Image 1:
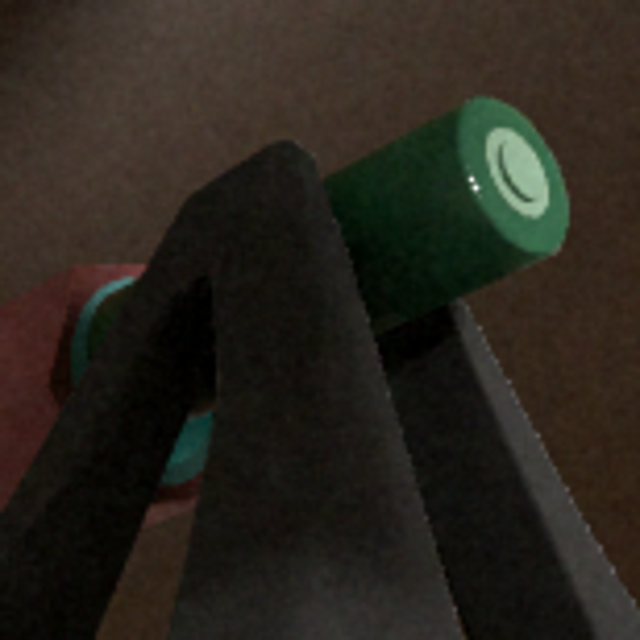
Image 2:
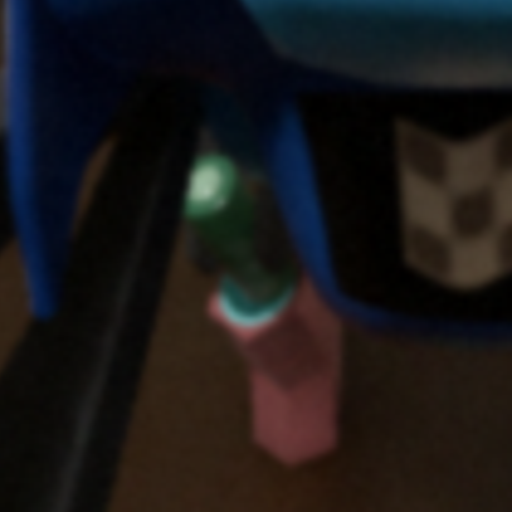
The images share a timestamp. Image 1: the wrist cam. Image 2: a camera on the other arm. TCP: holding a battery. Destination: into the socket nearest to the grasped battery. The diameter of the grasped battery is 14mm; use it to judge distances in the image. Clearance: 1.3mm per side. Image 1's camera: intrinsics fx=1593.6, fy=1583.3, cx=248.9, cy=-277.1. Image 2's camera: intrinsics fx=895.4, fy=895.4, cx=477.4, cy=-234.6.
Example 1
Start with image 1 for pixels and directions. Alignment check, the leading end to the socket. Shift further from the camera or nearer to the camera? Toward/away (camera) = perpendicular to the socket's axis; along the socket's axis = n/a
Further
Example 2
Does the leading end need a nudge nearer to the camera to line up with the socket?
No
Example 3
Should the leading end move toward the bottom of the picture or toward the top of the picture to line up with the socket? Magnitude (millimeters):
Down, 2 mm
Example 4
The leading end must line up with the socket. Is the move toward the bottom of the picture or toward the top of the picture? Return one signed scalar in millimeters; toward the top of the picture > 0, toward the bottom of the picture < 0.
-2
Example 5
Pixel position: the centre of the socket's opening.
(151, 378)
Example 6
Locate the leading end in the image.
(138, 361)
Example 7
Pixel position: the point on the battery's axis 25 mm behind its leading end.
(314, 273)
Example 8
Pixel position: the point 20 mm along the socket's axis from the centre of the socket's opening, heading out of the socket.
(286, 314)
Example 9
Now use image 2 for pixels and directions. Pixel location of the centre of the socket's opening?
(258, 281)
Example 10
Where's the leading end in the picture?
(268, 275)
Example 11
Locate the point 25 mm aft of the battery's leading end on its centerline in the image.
(238, 232)
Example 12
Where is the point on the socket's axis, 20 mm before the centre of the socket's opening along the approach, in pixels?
(234, 246)
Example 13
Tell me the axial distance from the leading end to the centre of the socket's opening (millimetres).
2 mm
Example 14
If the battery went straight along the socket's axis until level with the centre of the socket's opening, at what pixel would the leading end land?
(271, 278)
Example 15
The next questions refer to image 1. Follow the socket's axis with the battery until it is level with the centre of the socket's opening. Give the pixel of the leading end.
(125, 367)
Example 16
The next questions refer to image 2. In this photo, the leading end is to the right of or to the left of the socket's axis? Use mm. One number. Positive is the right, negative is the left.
3
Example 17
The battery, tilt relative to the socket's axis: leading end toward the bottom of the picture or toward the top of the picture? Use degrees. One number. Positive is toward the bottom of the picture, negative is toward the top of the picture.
-1
